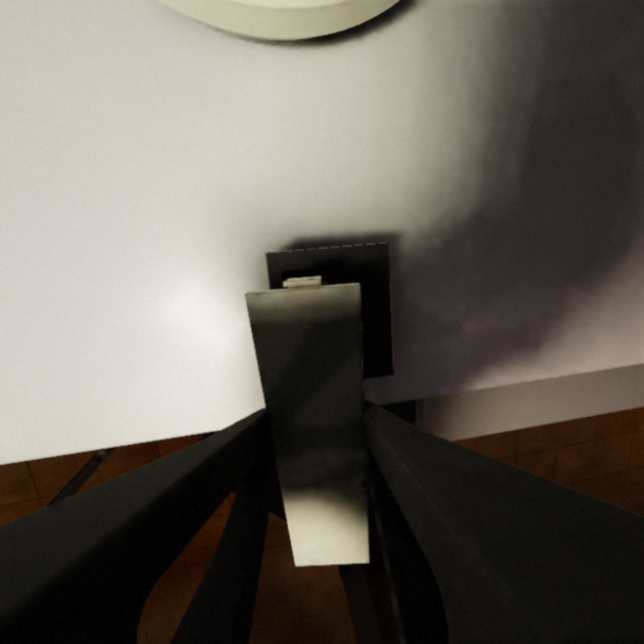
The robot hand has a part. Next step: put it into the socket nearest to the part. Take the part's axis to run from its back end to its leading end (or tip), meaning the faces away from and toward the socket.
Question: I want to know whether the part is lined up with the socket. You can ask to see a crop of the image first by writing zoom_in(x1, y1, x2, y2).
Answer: zoom_in(250, 230, 360, 340)
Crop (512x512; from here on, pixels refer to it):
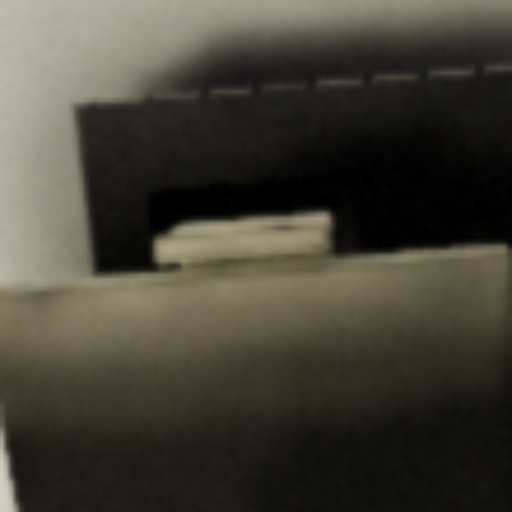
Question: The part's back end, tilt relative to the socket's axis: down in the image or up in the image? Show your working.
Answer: Leading end at x=258, y=241
10 mm back along its center line: x=247, y=285
If it were straight, that would be at x=275, y=252
The difference has a component of 32.8 px down in the image
At about 18.27 px/mm, that's 32.8 / 18.27 = 1.8 mm
Its back end leans asin(1.8 / 10) = 10° that way, so its leading end points up in the image
=> Down
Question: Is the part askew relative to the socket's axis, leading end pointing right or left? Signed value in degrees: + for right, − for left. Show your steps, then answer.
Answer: Leading end at x=258, y=241
10 mm back along its center line: x=247, y=285
If it were straight, that would be at x=275, y=252
The difference has a component of 27.7 px left
At about 17.98 px/mm, that's 27.7 / 17.98 = 1.5 mm
Its back end leans asin(1.5 / 10) = 9° that way, so its leading end points right
=> 9
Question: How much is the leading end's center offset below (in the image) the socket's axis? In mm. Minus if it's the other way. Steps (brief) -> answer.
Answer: Leading end at x=258, y=241, socket at x=257, y=252
Gap along the axis ≈ 13.5 mm
Pushed straight in, it lands at x=239, y=228
Its miss has a component of 23.3 px up in the image
Scale that way ≈ 14.06 px/mm
Offset = 23.3 / 14.06 = 1.7 mm
=> -1.7
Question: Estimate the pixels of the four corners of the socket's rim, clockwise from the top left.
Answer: x=146, y=191, x=351, y=172, x=362, y=310, x=162, y=331
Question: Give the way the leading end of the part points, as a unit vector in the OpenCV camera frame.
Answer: [0.00, -0.37, 0.93]
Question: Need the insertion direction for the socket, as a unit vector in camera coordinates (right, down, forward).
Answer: [-0.15, -0.20, 0.97]
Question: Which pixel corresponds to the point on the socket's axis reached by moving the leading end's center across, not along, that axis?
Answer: x=278, y=267
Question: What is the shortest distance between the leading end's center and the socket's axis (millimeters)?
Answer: 2.1 mm
